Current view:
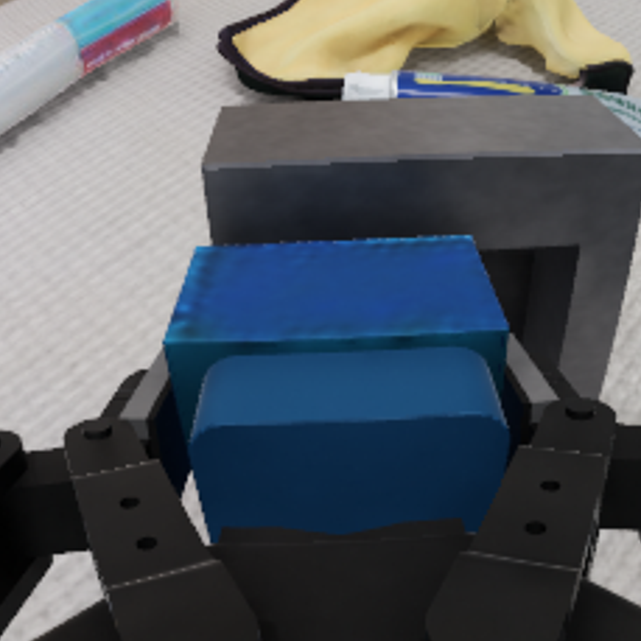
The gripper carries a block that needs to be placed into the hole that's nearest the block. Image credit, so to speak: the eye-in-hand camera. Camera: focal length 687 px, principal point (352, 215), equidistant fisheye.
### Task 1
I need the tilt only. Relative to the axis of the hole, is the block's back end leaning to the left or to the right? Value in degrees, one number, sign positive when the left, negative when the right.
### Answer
+1

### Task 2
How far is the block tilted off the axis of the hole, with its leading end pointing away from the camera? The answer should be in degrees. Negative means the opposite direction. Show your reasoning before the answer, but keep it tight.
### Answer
If it were straight, the block would be seen about 40° from end-on
It's seen about 37° from end-on
Its back end leans 40 - 37 = 3° nearer to the camera, so its leading end points further from the camera
=> +3

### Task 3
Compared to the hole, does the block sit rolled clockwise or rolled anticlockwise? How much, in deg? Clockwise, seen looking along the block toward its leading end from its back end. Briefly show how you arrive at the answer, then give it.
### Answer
Across its leading end, its midline runs from (213, 359) to (463, 348)
Matched to the hole, that would run from (213, 358) to (463, 349)
So it's rolled about 0°
=> 0°

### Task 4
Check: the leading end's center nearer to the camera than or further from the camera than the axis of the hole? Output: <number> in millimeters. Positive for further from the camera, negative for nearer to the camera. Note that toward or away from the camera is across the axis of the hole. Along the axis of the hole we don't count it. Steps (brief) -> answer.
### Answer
Leading end at (338, 355), hole at (450, 355)
Gap along the axis ≈ 11.2 mm
Pushed straight in, it lands at (336, 328)
Its miss has a component of 46.8 px nearer to the camera
Scale that way ≈ 2.9 px/mm
Offset = 46.8 / 2.9 = 16.1 mm
=> -16.1

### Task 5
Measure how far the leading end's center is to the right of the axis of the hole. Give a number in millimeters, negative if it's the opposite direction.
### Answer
-28.6

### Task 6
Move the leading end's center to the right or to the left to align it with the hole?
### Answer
Right

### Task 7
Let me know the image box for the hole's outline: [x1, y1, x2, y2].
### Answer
[326, 244, 580, 445]

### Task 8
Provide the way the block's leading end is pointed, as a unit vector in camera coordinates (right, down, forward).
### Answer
[-0.04, -0.42, 0.91]

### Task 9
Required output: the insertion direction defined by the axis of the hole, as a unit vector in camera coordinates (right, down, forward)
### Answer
[-0.06, -0.47, 0.88]

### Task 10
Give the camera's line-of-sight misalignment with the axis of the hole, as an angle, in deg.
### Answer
41
